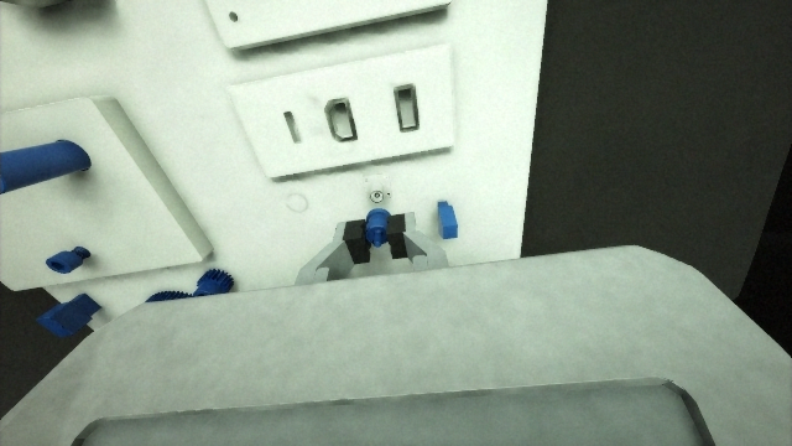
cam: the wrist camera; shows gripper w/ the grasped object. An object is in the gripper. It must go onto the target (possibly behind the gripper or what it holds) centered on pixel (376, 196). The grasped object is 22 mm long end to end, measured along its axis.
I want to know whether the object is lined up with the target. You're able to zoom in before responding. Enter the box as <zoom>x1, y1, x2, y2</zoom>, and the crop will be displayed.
<zoom>330, 140, 460, 270</zoom>
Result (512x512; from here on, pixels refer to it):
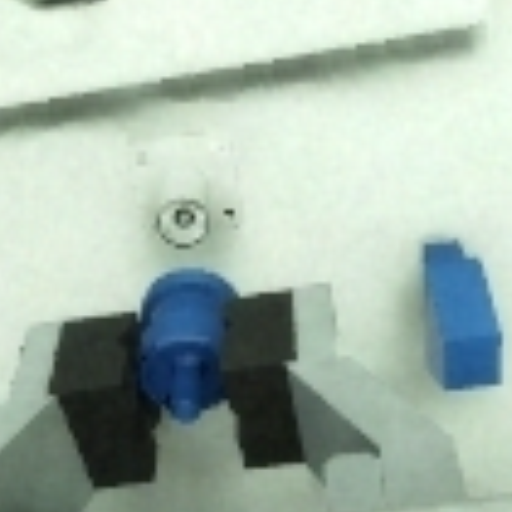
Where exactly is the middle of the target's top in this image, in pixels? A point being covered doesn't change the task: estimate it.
(183, 223)
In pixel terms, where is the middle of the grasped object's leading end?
(192, 308)
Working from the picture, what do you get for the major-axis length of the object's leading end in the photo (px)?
102 px
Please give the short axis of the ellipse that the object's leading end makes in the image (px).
80 px
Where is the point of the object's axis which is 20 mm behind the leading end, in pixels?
(186, 401)
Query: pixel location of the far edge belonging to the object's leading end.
(189, 347)
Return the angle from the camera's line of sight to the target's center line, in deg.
24 degrees
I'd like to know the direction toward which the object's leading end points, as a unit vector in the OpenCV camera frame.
[-0.01, -0.62, 0.78]
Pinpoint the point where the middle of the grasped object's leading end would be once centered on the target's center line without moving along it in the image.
(179, 269)
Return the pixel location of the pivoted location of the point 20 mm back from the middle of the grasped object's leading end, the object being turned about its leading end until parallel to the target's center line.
(188, 383)
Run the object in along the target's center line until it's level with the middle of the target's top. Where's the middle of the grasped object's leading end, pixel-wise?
(194, 260)
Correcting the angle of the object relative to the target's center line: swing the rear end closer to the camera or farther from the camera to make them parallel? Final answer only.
Closer
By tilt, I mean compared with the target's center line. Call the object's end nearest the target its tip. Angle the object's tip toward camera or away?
away
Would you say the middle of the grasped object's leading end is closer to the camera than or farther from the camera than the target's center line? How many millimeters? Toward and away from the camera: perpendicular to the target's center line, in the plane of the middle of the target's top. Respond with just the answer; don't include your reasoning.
Farther, 6.2 mm
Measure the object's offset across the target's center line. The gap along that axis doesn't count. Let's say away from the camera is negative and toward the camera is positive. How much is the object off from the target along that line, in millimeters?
-6.2 mm
